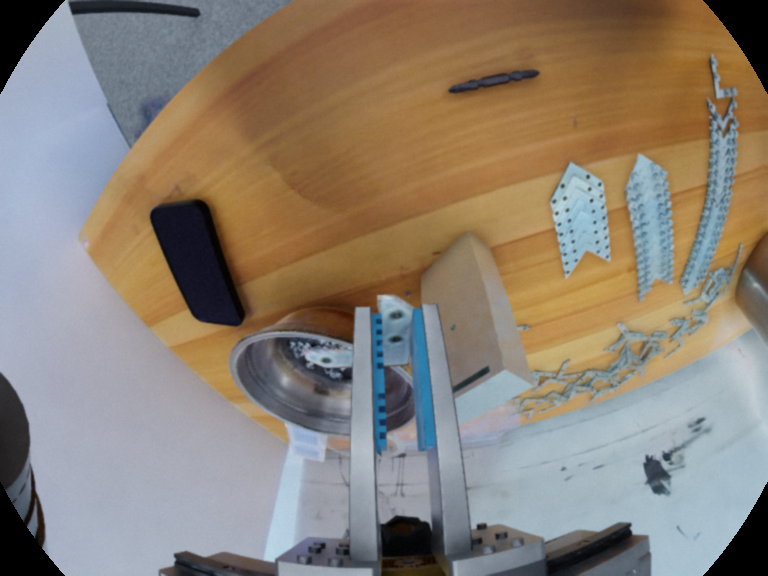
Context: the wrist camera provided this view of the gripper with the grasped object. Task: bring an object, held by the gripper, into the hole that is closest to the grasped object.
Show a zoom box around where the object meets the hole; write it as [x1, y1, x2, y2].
[290, 250, 530, 490]
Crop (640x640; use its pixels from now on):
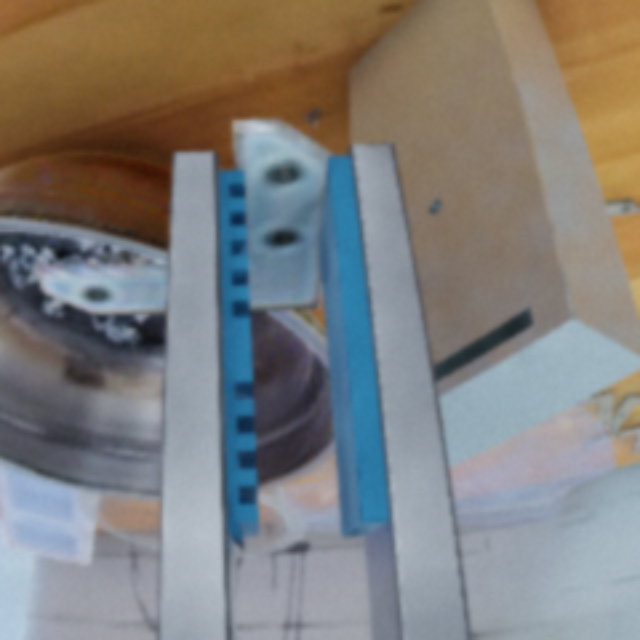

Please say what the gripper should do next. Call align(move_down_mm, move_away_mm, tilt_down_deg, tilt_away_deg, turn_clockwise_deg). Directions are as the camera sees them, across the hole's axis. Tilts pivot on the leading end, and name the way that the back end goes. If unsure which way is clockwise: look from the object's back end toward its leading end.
align(-0.4, 2.2, -1, 13, -1)

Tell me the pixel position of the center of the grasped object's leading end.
(319, 304)

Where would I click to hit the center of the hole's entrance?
(450, 364)

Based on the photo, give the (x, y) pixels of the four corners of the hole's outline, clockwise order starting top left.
(379, 397), (530, 306), (533, 324), (379, 413)

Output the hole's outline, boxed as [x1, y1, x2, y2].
[379, 306, 533, 413]

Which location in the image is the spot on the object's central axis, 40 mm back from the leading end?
(128, 211)

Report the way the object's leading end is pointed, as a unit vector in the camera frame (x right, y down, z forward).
[0.72, 0.47, 0.52]

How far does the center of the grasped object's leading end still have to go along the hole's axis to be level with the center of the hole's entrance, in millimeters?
33.6 mm

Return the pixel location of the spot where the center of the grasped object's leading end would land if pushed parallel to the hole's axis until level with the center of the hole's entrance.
(456, 369)
